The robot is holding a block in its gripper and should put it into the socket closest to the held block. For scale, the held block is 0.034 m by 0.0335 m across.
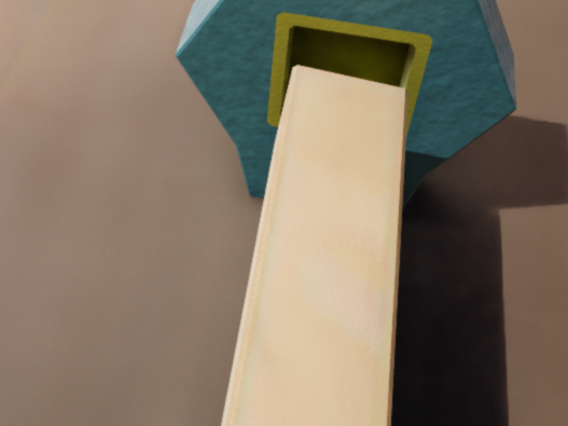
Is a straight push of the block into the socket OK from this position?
No. Roll the block 5.2° counterclockwise, as seen from its tail end. Then slide it straight in.
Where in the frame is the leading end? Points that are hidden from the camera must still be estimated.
(338, 117)
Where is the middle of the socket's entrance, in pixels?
(344, 83)
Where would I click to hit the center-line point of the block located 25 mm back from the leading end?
(330, 179)
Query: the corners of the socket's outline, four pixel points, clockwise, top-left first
(289, 24), (416, 44), (393, 136), (279, 118)
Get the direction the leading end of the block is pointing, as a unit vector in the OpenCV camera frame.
[0.13, -0.76, 0.64]
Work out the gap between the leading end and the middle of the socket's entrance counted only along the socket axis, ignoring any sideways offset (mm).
15.5
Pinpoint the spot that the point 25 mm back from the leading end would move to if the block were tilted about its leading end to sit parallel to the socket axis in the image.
(329, 178)
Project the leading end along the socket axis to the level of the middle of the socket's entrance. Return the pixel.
(343, 82)
